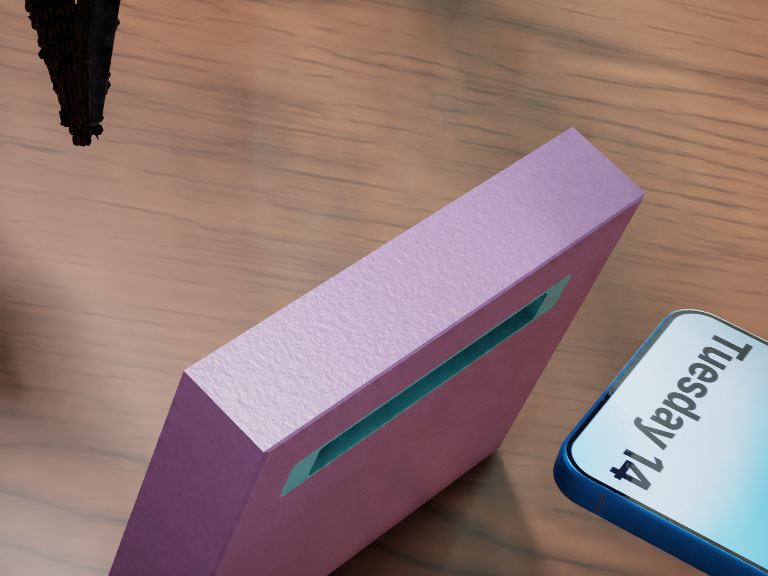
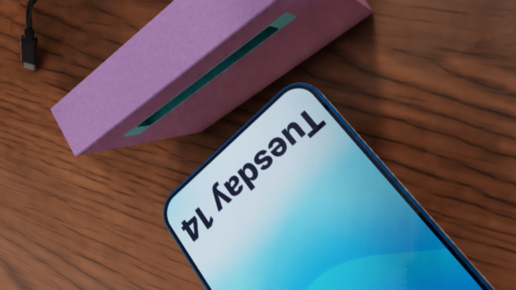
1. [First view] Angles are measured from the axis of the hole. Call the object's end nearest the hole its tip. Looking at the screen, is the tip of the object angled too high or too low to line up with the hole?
Too low

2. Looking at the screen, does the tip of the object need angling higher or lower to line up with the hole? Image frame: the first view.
Higher

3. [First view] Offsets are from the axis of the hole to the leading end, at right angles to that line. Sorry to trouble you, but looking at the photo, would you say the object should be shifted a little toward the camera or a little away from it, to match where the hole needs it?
away

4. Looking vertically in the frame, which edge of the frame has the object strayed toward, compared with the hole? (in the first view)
The top edge

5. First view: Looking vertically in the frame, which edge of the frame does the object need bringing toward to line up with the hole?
The bottom edge

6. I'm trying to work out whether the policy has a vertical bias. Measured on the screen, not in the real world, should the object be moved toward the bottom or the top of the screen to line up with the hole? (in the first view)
Bottom
